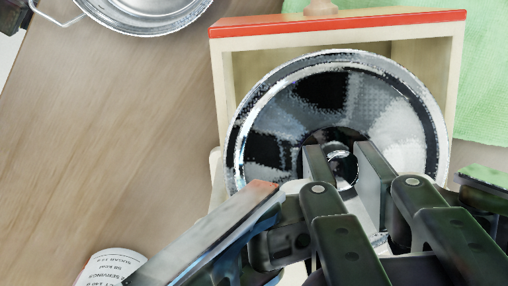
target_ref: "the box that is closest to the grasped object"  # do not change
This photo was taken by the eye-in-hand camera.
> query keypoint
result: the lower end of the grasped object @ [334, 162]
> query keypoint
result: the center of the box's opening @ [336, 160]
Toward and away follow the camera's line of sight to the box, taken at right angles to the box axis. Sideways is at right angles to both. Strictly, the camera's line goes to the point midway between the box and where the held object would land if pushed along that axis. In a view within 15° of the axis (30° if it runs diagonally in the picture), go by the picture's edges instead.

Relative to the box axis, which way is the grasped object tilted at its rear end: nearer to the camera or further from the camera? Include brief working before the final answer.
If it were straight, the grasped object would be seen about 27° from end-on
It's seen about 21° from end-on
Its rear end leans 27 - 21 = 6° nearer to the camera, so its leading end points further from the camera
Answer: Nearer

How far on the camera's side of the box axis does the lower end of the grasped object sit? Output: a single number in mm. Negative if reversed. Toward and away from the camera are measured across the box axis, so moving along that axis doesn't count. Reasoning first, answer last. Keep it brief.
Leading end at [334, 162], box at [336, 160]
Gap along the axis ≈ 18.6 mm
Pushed straight in, it lands at [326, 147]
Its miss has a component of 16.1 px nearer to the camera
Scale that way ≈ 1.85 px/mm
Offset = 16.1 / 1.85 = 8.7 mm
Answer: 8.7
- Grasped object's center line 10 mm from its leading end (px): [339, 169]
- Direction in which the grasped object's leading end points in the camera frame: [0.00, -0.25, 0.97]
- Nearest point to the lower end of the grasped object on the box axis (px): [344, 177]
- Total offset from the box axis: 8.8 mm
